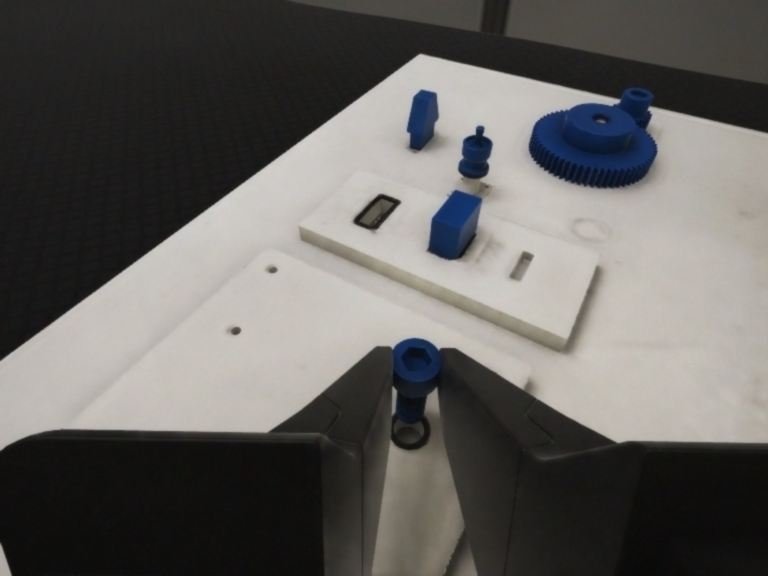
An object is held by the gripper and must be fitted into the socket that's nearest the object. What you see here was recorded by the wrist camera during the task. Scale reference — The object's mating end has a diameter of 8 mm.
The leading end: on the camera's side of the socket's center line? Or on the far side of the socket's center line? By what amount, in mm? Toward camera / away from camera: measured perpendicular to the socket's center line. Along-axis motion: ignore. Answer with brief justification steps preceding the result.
Leading end at [409, 411], socket at [408, 428]
Gap along the axis ≈ 4.5 mm
Pushed straight in, it lands at [409, 418]
Its miss has a component of 10.1 px away from the camera
Scale that way ≈ 3.25 px/mm
Offset = 10.1 / 3.25 = 3.1 mm
So: 3.1 mm to the far side
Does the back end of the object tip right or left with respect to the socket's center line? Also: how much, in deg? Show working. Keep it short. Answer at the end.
Leading end at [409, 411]
20 mm back along its center line: [414, 375]
If it were straight, that would be at [413, 375]
The difference has a component of 1.1 px right
At about 3.97 px/mm, that's 1.1 / 3.97 = 0.3 mm
Its back end leans asin(0.3 / 20) = 1° that way, so its leading end points left
So: 1 degree right
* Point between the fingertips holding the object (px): [409, 367]
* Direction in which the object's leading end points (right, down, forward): [-0.01, 0.66, 0.75]
